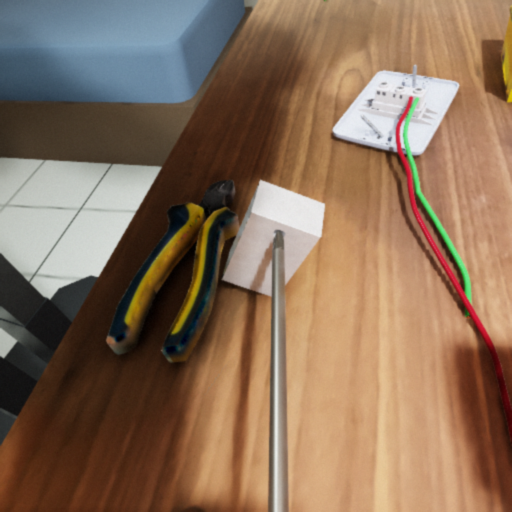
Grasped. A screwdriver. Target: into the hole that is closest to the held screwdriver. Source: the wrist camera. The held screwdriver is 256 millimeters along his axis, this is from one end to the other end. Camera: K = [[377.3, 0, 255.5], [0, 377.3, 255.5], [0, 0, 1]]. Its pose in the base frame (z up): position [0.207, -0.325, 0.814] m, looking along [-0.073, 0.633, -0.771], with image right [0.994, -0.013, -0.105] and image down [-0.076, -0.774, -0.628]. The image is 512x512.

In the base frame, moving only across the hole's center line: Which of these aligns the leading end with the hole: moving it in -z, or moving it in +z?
-z
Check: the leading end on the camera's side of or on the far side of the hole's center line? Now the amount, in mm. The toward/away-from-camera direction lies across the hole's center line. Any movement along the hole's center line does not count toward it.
camera's side, 5.2 mm
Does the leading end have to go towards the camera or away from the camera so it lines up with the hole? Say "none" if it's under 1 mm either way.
away
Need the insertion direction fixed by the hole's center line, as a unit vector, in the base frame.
[0.20, 0.98, 0.00]
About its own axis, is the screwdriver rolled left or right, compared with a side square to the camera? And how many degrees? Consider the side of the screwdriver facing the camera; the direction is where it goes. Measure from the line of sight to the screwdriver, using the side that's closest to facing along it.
Hard to tell from this view: probably between 2° left and 33° right. A closer look or another angle would help.
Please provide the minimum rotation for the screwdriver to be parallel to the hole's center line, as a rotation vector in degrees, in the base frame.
[6, -1, -9]
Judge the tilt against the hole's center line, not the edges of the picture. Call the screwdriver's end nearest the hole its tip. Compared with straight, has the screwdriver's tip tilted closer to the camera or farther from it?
Farther from the camera.
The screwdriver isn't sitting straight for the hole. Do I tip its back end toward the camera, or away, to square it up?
Away
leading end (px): (278, 231)
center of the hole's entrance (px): (279, 234)
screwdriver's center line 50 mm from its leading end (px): (278, 312)
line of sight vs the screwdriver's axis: 41°
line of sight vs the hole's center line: 49°
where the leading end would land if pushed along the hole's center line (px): (279, 227)
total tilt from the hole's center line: 11°
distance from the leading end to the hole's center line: 5.2 mm
